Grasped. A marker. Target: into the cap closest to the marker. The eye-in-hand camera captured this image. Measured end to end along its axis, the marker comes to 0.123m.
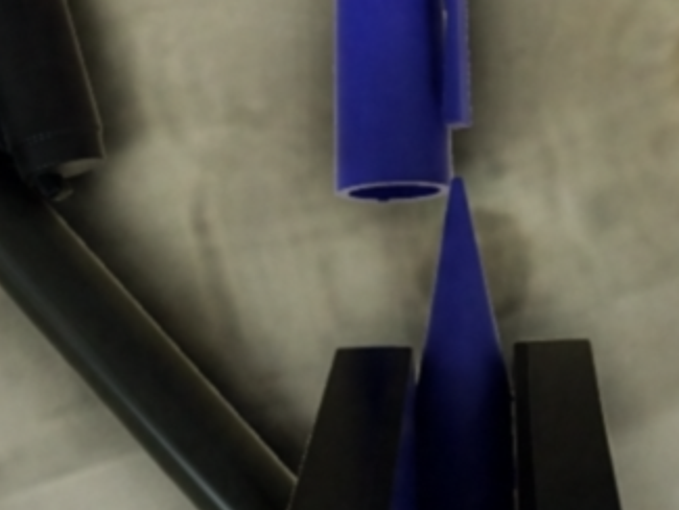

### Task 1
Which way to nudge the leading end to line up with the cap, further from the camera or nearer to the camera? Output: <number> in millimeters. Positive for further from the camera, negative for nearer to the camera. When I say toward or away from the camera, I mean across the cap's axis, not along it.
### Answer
9.5
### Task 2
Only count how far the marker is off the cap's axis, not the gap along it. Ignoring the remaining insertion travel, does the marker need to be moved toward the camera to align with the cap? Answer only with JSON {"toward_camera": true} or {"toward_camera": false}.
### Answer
{"toward_camera": false}
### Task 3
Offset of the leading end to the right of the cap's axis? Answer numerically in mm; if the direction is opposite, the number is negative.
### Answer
6.0
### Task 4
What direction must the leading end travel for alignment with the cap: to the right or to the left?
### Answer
left
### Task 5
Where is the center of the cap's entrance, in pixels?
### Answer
[394, 192]
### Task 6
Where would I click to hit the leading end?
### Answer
[457, 177]
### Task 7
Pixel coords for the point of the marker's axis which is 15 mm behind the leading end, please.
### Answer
[461, 346]
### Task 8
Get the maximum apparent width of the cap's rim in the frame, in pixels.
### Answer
93
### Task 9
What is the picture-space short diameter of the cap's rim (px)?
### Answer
15
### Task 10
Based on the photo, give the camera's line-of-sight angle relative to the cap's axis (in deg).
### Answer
81
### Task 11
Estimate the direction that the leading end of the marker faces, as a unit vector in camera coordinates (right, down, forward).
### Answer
[-0.05, -0.97, 0.25]
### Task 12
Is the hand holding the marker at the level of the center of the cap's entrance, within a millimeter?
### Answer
yes
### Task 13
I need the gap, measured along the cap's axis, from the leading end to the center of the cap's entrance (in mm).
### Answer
0.4
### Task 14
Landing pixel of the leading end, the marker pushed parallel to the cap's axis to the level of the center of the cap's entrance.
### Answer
[456, 172]
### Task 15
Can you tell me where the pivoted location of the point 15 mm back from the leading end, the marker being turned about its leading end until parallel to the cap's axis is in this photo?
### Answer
[464, 346]
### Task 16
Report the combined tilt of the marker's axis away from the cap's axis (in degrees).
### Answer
1
